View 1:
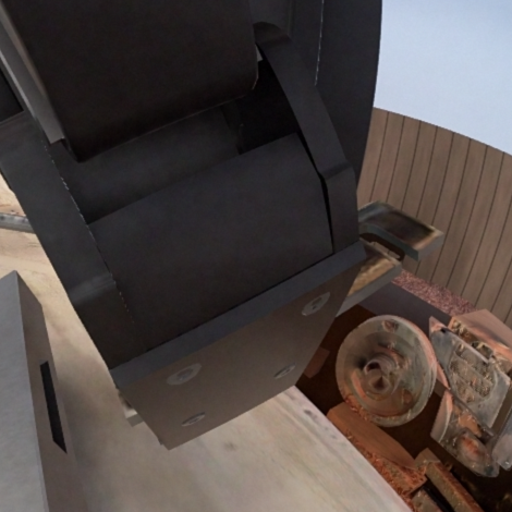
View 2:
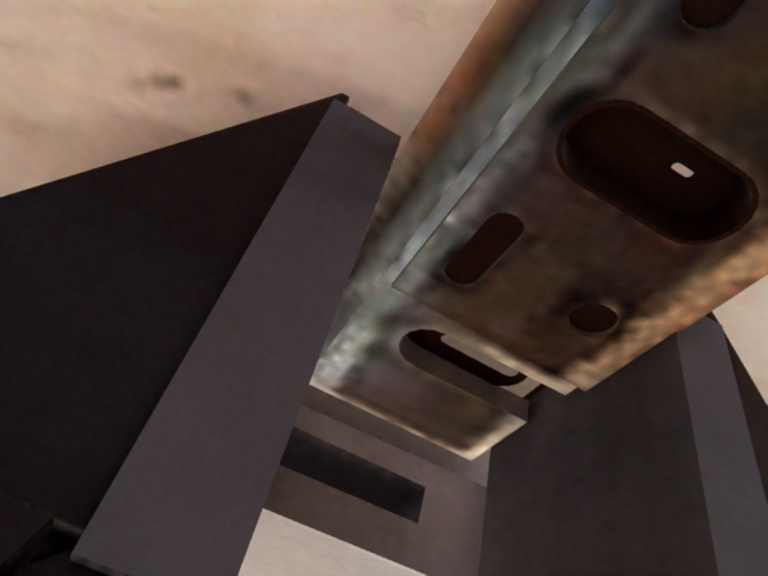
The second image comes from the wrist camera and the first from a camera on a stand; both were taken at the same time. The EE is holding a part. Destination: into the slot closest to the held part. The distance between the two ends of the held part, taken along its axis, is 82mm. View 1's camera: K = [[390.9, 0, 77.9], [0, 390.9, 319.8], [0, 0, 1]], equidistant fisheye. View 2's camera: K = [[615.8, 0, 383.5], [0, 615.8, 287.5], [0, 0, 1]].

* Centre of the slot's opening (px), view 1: (50, 395)
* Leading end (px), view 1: (112, 375)
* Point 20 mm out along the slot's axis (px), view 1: (135, 348)
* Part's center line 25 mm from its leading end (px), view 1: (221, 320)
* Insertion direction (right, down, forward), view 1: [-0.86, 0.50, 0.12]
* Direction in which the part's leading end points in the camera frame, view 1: [-0.88, 0.45, 0.12]
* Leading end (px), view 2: (376, 404)
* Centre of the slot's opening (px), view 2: (323, 461)
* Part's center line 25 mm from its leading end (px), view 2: (501, 279)
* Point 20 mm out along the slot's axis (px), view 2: (390, 396)
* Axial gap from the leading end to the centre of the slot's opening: 13.1 mm
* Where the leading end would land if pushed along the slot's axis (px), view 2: (335, 445)
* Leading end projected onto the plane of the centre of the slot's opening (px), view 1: (57, 405)

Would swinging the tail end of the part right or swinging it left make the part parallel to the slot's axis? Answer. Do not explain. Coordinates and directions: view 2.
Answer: Left

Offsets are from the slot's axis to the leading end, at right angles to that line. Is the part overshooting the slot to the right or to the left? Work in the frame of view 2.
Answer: right

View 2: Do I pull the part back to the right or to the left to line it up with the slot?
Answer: left

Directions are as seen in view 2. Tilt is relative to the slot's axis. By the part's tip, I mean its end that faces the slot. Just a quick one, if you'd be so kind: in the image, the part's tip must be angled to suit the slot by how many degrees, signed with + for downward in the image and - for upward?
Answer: -2°

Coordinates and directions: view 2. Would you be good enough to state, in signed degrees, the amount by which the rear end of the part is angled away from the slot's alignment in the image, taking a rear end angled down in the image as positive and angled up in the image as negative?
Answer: -2°

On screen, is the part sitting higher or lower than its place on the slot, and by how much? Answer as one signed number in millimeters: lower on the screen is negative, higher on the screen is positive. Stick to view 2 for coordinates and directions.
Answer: +2.4 mm

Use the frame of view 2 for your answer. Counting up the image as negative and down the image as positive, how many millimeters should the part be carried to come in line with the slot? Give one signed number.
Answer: +2.4 mm

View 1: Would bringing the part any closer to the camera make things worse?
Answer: No

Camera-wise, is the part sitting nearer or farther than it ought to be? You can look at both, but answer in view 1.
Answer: farther

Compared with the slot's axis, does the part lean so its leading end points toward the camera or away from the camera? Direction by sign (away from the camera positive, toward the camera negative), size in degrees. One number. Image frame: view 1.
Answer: -1

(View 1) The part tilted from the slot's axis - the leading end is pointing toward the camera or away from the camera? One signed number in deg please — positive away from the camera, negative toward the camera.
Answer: -1
